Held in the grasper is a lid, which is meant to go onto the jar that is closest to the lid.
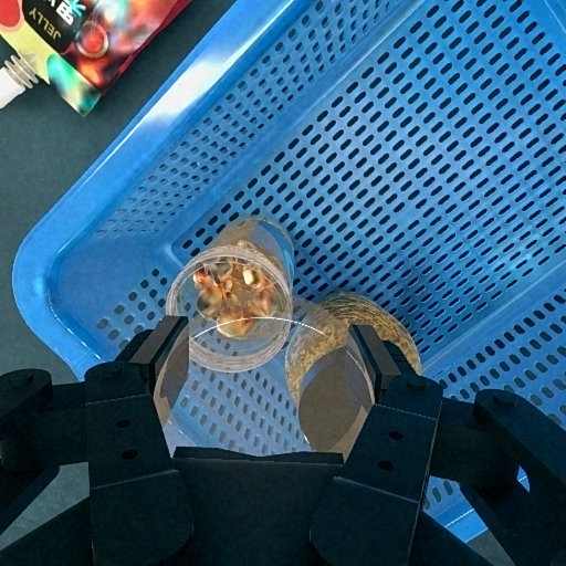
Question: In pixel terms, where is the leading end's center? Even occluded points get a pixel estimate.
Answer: (265,386)
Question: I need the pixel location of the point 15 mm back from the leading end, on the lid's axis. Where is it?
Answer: (264,417)
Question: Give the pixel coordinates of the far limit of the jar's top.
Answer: (212,370)
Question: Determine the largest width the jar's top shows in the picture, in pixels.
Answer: 128 px
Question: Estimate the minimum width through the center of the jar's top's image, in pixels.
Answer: 118 px
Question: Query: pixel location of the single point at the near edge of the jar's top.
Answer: (245,256)
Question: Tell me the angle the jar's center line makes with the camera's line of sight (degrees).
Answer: 22.5°
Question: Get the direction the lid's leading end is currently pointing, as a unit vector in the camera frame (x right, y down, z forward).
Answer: [-0.01, -0.30, 0.95]
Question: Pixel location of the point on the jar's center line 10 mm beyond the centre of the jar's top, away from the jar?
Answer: (224,324)
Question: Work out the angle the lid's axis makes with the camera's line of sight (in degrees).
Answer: 29.4°
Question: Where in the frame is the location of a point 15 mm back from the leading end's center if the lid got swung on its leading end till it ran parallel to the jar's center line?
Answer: (260,416)
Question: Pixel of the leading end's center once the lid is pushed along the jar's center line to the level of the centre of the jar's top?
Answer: (279,297)
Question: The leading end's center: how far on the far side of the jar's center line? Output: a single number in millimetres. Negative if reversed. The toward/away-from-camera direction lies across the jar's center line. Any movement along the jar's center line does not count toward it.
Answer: -14.6
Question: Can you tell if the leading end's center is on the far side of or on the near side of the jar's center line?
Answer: Near side
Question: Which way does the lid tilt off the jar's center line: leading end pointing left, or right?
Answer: Left
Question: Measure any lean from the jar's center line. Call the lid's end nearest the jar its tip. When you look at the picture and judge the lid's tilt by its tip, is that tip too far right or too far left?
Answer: The tip is too far left.
